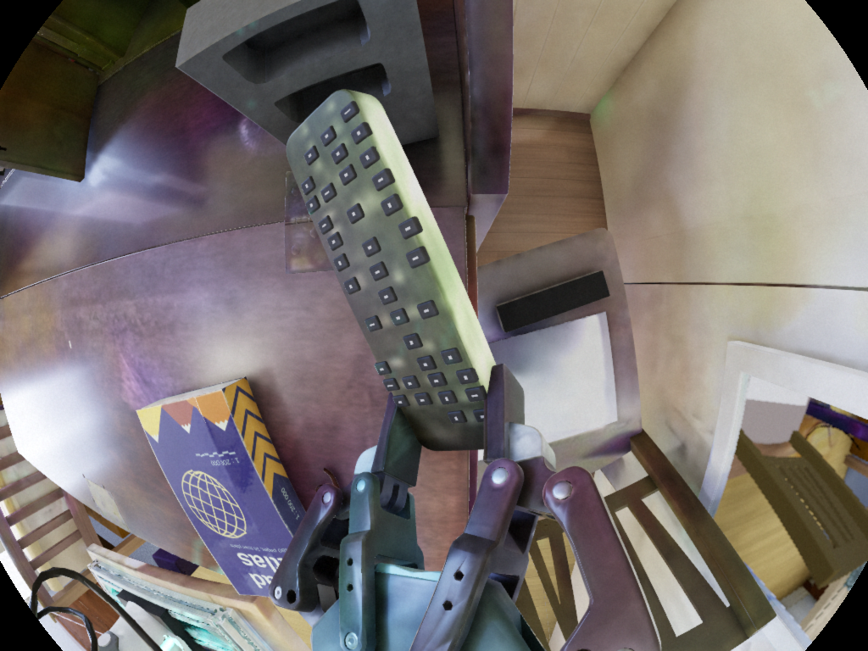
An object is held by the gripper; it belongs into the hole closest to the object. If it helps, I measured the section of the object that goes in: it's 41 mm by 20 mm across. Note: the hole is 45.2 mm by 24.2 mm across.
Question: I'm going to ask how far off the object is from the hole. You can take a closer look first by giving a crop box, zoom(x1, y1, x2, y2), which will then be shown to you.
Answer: zoom(30, 0, 540, 510)
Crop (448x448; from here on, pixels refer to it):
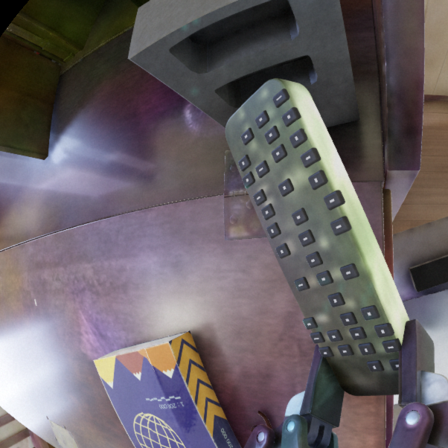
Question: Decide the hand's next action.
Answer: Swing the object's back end 12 deg left and 3 deg toward the camera, pivoting on its leading end. Roll it 28 deg clockwise, as seen from its back end. Shift the object 4.4 mm right. Then guide it straight in.
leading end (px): (260, 101)
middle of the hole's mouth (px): (267, 83)
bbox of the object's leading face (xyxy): [225, 76, 294, 122]
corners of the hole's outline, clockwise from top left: (211, 89), (309, 54), (320, 82), (234, 110)
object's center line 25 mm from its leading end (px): (279, 146)
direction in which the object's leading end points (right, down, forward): [-0.40, -0.90, -0.18]
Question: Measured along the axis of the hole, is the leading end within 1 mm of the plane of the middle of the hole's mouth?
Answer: no
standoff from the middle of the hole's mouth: 10.0 mm
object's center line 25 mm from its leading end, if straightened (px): (267, 149)
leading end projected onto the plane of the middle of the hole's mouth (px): (257, 84)
